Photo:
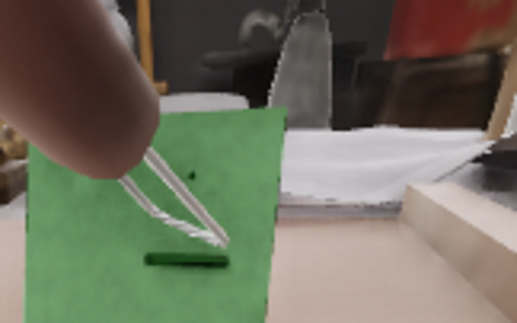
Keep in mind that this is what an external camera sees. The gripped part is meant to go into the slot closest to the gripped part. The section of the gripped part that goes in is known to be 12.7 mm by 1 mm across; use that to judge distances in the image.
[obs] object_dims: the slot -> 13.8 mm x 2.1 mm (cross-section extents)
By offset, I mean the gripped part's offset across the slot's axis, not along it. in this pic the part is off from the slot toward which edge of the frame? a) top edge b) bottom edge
a
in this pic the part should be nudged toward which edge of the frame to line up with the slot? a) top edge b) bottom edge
b
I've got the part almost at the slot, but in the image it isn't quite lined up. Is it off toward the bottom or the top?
top
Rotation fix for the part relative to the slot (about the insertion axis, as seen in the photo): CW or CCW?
CCW
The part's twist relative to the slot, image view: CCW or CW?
CW
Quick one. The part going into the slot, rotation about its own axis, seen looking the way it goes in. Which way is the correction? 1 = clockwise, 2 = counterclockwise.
2
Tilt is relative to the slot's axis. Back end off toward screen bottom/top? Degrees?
Toward screen top, 8°
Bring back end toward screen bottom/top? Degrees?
Toward screen bottom, 8°
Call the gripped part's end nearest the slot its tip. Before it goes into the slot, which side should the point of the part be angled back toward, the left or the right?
It should be angled back toward the left.
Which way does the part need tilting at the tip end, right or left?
Left
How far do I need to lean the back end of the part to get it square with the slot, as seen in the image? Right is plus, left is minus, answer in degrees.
13°
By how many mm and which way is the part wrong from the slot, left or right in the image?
2.2 mm right
